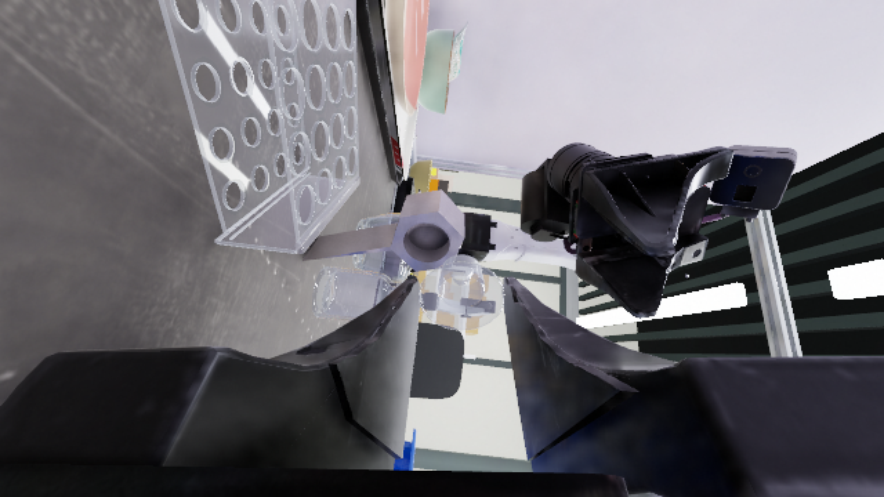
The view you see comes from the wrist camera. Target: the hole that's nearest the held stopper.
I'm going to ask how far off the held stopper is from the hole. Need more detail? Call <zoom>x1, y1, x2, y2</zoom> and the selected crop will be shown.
<zoom>340, 130, 540, 330</zoom>
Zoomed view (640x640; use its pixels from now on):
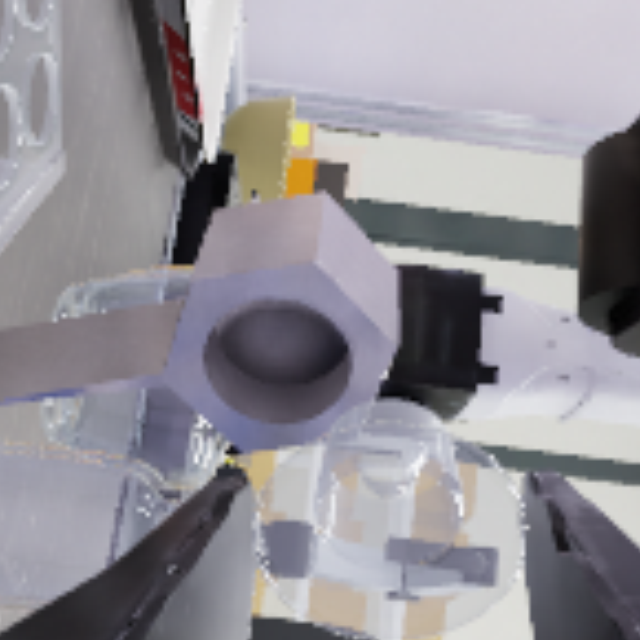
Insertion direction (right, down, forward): [0.05, -0.54, 0.84]
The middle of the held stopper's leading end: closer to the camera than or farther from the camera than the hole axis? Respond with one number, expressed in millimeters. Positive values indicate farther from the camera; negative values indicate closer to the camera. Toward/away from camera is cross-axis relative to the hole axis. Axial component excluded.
-6.2
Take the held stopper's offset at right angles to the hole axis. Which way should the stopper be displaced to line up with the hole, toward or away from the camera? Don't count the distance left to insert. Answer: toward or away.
away
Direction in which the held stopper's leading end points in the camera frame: [0.04, -0.55, 0.83]
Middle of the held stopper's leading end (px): (388, 450)
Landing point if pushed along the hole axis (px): (388, 344)
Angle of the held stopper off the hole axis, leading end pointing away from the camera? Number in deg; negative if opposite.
-0.5
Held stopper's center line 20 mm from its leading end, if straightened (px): (388, 536)
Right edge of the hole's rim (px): (351, 370)
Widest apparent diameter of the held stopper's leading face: 128 px
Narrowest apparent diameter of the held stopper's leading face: 102 px
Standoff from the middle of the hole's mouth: 32.2 mm
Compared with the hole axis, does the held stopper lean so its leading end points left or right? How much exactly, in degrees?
Left, 0.6 degrees
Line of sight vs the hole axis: 32.6 degrees
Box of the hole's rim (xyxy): [203, 298, 351, 424]
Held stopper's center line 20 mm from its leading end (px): (389, 537)
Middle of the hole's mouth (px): (277, 363)
